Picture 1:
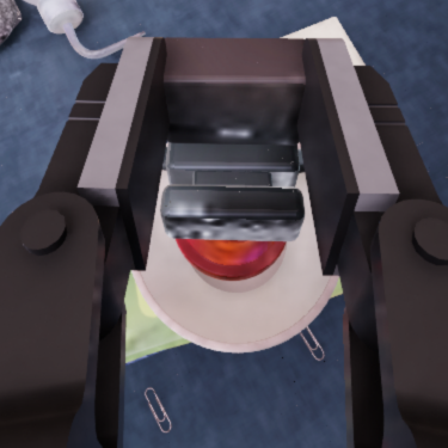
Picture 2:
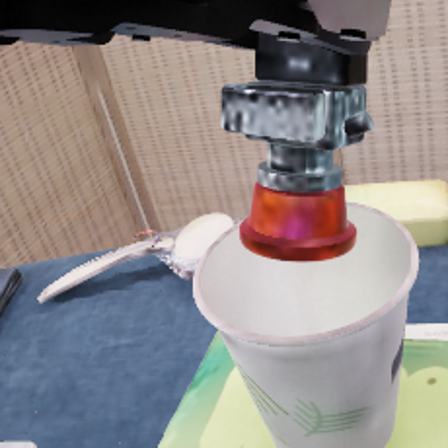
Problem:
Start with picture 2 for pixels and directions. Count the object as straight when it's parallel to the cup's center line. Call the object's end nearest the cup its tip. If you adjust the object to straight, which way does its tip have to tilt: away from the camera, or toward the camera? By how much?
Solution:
Away from the camera, 14 degrees
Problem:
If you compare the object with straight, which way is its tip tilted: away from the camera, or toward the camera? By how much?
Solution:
Toward the camera, 14 degrees
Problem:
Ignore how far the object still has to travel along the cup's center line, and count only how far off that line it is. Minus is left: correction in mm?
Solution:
0.7 mm
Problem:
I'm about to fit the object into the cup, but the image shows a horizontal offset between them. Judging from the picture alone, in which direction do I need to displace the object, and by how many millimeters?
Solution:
Right, 0.7 mm.
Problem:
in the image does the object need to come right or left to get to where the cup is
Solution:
right
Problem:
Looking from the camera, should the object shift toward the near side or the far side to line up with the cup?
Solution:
Near side
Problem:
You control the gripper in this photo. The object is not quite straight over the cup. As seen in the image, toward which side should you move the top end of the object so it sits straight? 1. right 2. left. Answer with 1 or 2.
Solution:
2
